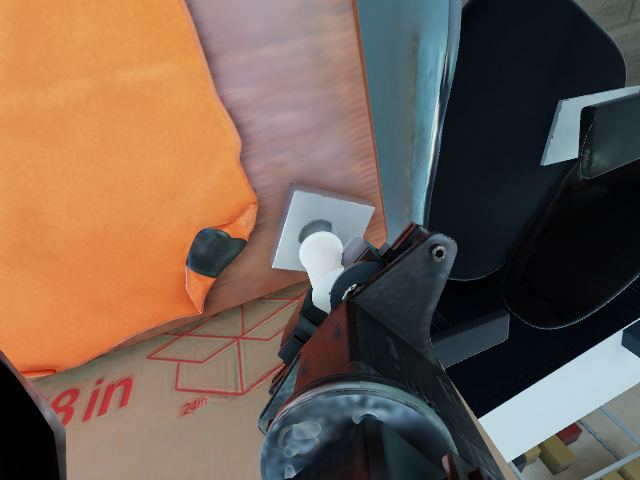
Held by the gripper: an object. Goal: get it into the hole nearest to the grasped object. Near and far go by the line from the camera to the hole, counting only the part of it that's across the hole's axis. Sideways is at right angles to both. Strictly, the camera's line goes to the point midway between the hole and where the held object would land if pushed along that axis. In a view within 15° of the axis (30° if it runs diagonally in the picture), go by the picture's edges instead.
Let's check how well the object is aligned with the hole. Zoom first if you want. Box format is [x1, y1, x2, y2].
[240, 180, 390, 330]
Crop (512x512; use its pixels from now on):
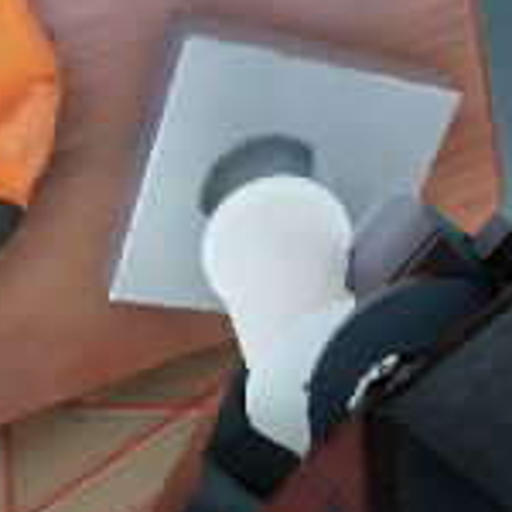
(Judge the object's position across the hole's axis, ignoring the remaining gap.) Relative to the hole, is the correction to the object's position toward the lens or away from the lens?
Away from the lens
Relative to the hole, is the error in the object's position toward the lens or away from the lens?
Toward the lens
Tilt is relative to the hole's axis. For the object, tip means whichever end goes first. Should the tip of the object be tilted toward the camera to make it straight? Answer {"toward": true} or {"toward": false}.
{"toward": true}
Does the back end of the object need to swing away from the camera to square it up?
Yes
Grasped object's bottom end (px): (276, 243)
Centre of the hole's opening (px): (265, 196)
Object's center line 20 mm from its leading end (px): (300, 294)
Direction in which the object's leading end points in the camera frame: [-0.21, -0.40, 0.89]
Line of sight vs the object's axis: 28.7°
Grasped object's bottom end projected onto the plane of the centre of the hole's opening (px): (240, 177)
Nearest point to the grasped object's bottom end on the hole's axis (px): (303, 263)
